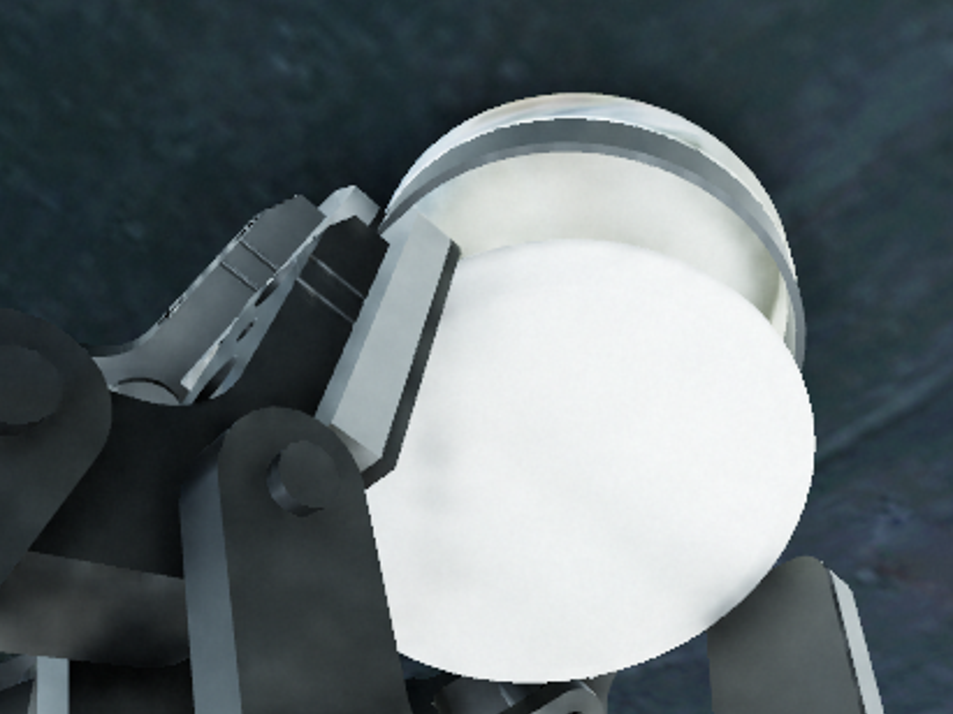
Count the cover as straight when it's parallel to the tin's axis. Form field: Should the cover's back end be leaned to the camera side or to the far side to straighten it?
The back end should be leaned 9.7° to the far side.
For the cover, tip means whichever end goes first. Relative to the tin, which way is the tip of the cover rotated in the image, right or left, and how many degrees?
Left, 10.3 degrees
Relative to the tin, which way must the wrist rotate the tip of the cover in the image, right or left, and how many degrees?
Right, 10.3 degrees
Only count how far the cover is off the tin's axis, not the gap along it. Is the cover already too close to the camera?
No
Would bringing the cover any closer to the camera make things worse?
No
